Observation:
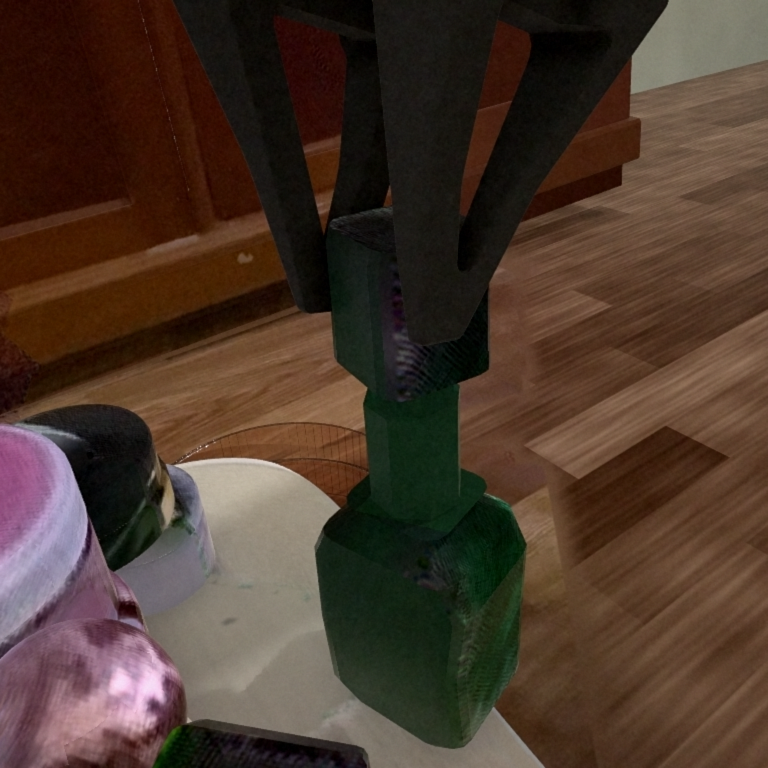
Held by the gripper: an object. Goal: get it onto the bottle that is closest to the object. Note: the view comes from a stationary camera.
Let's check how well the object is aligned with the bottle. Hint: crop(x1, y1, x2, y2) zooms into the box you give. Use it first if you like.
crop(260, 210, 530, 480)
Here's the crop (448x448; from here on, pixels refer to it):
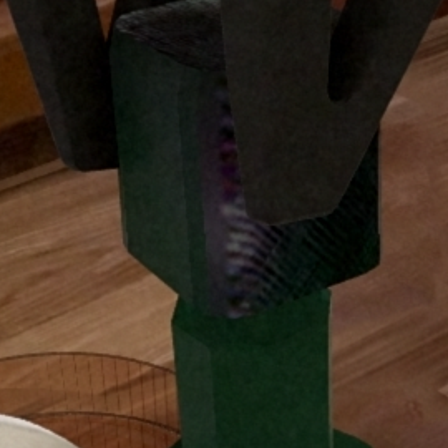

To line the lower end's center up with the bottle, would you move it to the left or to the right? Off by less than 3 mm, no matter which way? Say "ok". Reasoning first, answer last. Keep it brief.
Lower end at [249, 248], bottle at [252, 305]
Gap along the axis ≈ 9.4 mm
Pushed straight on, it lands at [252, 305]
Its miss has a component of 0.8 px to the right
Scale that way ≈ 6.98 px/mm
Offset = 0.8 / 6.98 = 0.1 mm
Final answer: ok

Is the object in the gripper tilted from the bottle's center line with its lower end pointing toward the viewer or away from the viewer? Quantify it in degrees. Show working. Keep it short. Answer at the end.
Lower end at [249, 248]
10 mm back along its center line: [247, 183]
If it were straight, that would be at [246, 184]
The difference has a component of 0.7 px away from the viewer
At about 3.34 px/mm, that's 0.7 / 3.34 = 0.2 mm
Its back end leans asin(0.2 / 10) = 1° that way, so its lower end points toward the viewer
Final answer: 1° toward

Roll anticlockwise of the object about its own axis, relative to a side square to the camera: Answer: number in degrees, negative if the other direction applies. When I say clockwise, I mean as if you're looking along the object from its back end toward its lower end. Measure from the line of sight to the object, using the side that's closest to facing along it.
+31

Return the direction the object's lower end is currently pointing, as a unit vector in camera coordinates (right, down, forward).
[0.06, 0.86, 0.51]
